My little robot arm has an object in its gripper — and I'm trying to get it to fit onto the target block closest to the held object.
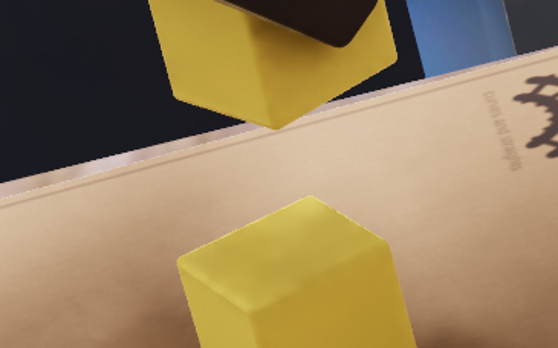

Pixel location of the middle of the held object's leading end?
[286, 81]

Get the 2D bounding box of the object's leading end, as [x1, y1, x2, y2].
[172, 31, 401, 134]

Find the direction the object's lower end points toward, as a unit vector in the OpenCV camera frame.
[0.23, 0.87, 0.44]

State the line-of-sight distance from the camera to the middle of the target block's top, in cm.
60.6 cm

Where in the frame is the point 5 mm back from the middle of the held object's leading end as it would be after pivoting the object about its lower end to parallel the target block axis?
[278, 52]

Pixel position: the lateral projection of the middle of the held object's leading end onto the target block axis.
[241, 109]

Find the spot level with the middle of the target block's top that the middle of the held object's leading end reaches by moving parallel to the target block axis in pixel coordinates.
[324, 219]

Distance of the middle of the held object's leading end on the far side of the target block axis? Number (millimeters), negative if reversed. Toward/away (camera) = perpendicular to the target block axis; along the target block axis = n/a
6

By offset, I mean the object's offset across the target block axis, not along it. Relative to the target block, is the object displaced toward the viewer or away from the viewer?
Away from the viewer

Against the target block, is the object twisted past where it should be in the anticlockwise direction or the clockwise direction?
anticlockwise

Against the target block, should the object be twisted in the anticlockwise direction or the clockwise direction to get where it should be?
clockwise

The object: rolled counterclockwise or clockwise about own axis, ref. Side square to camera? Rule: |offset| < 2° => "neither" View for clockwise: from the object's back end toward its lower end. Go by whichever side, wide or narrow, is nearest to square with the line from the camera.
counterclockwise

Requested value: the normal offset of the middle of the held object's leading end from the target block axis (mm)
10
